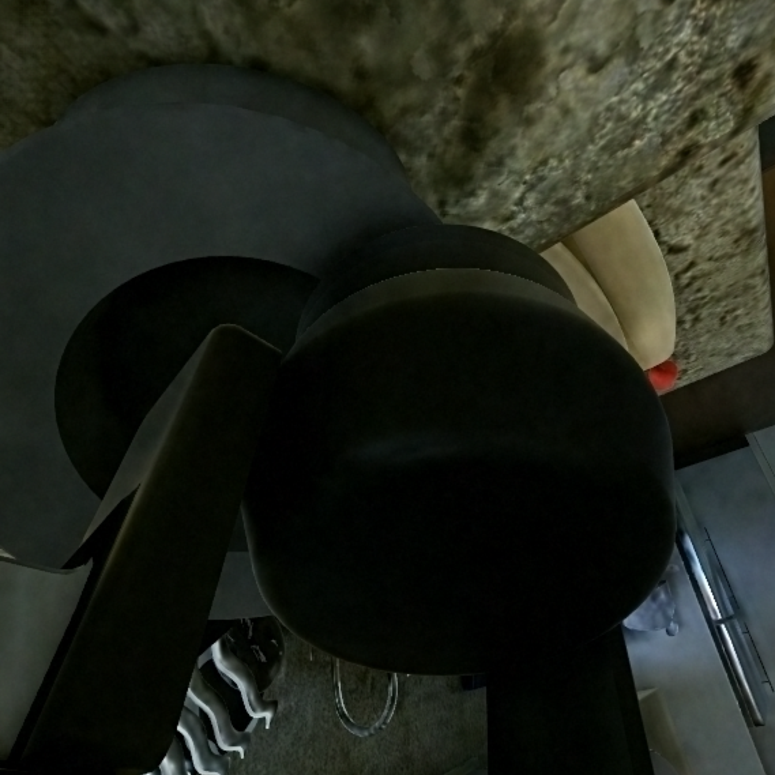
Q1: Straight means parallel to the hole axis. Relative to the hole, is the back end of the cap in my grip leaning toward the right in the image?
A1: No
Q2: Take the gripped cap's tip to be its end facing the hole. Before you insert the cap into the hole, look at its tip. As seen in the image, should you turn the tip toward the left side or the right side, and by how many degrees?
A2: The left side, 14 degrees
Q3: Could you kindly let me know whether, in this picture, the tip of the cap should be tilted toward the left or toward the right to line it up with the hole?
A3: The tip should be tilted toward the left.
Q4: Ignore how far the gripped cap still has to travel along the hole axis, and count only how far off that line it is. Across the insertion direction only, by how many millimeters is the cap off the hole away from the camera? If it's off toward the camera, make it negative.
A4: -4.7 mm
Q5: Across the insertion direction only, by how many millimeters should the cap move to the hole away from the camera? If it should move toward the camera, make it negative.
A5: +4.7 mm
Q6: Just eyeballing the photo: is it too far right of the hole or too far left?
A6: It's too far right.
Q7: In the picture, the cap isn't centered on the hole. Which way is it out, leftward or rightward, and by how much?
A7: Rightward, 33.9 mm
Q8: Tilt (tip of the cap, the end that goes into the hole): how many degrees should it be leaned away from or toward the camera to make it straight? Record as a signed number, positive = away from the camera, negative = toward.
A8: 10°
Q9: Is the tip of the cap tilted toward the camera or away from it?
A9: toward
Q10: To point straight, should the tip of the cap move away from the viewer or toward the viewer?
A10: away
